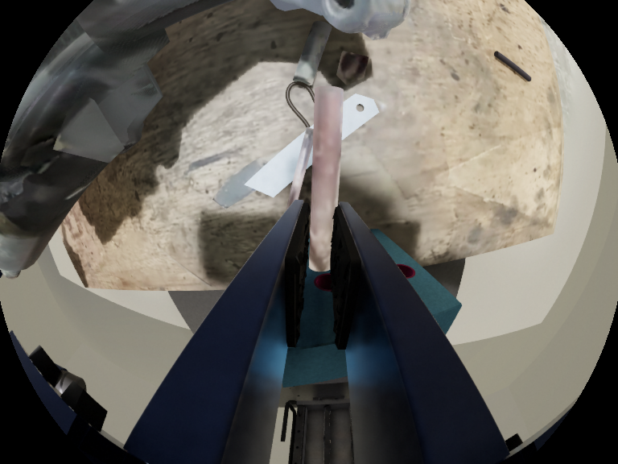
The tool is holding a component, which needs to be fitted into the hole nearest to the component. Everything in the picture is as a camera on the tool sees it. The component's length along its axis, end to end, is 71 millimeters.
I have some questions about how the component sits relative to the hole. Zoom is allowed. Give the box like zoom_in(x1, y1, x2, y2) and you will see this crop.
zoom_in(240, 190, 390, 340)
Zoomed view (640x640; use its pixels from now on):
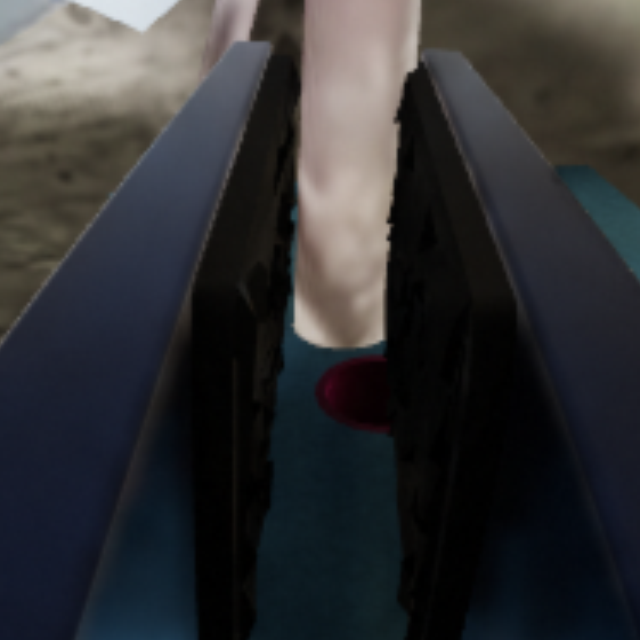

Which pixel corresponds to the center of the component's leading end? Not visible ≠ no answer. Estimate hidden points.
[344, 324]

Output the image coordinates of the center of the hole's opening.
[382, 392]

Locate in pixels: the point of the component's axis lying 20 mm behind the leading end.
[355, 138]

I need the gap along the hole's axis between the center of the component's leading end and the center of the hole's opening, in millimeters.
5.8

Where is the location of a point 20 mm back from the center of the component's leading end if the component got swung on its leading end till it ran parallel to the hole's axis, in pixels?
[356, 139]

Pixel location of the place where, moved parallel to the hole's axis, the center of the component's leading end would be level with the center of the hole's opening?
[341, 370]

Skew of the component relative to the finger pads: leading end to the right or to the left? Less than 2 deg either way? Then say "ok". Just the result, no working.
ok

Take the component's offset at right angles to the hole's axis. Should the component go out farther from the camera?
No

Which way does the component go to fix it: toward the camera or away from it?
Toward the camera, 3.3 mm.

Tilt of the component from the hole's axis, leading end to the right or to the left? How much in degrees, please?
0 deg

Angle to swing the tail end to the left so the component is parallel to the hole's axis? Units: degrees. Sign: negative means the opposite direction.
0
